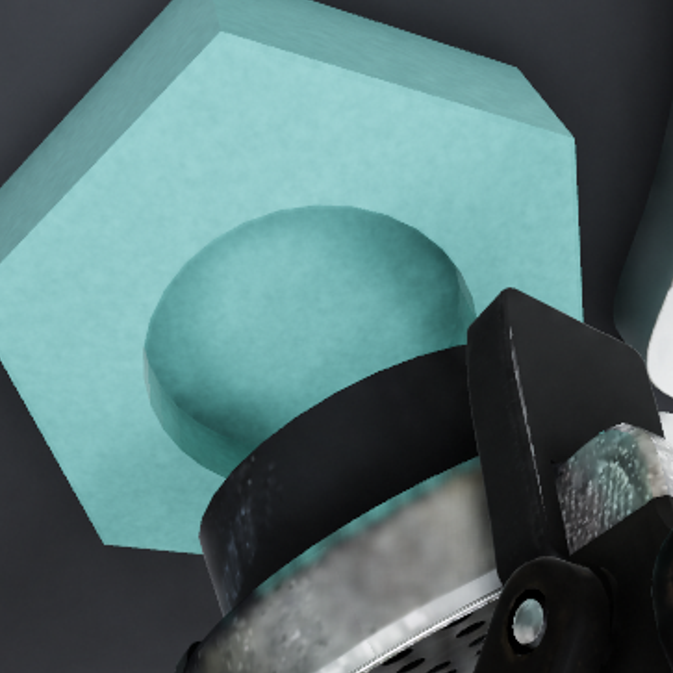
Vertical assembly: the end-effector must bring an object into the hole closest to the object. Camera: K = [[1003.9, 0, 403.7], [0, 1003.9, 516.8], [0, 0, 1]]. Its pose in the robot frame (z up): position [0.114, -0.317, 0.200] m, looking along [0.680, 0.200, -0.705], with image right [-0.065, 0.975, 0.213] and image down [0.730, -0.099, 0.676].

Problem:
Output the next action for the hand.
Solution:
Tilt the object's rear end 11.3° to the left and 24.9° toward the viewer, pivoting on its leading end. Shift the object 6 mm to the left and 11 mm away from the viewer. Then slide it straight in.
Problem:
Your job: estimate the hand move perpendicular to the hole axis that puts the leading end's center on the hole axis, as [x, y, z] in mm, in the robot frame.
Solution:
[11.8, -3.4, 0.0]
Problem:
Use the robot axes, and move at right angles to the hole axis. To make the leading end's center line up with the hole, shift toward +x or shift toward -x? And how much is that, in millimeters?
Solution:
12 mm +x
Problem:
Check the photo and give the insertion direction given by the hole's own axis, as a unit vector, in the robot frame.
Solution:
[0.00, 0.00, -1.00]
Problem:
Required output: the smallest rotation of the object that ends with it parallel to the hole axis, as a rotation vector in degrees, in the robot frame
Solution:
[17, -21, 0]
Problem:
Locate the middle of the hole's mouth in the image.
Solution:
x=315, y=364
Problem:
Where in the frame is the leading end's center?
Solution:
x=381, y=467
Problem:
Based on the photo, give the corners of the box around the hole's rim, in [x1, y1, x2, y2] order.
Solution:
[143, 206, 478, 491]
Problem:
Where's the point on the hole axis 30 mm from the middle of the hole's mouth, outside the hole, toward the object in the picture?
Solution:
x=341, y=460
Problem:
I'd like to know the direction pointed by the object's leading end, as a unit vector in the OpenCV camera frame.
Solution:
[-0.45, -0.83, 0.33]
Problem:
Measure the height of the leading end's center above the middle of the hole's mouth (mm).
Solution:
46
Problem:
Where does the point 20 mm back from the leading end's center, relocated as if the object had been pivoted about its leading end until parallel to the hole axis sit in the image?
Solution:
x=409, y=556
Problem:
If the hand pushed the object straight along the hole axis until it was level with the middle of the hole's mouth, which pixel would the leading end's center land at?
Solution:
x=333, y=311
